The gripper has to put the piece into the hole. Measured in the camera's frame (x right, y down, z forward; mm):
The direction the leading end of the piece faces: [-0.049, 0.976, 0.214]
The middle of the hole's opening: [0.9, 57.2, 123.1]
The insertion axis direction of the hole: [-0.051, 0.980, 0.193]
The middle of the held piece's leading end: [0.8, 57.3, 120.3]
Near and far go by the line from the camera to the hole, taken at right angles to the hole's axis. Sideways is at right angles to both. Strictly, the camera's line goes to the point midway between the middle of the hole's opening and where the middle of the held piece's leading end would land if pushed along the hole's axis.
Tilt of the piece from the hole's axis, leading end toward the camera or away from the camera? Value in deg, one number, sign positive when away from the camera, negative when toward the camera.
1
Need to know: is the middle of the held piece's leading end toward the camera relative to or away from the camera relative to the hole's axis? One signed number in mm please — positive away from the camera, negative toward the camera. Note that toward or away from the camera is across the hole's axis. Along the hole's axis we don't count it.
-2.8
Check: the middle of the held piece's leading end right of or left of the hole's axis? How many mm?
0.0 mm
